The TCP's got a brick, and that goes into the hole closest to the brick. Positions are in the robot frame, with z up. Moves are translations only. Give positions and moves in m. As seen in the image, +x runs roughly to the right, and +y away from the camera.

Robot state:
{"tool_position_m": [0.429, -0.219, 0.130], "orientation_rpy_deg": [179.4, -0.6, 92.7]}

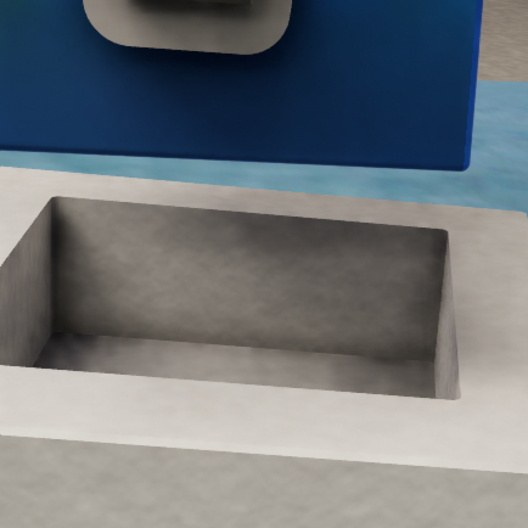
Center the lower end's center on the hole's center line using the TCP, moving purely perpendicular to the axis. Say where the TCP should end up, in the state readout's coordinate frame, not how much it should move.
[0.431, -0.216, 0.130]
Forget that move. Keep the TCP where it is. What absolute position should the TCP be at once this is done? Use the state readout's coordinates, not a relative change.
[0.429, -0.219, 0.130]
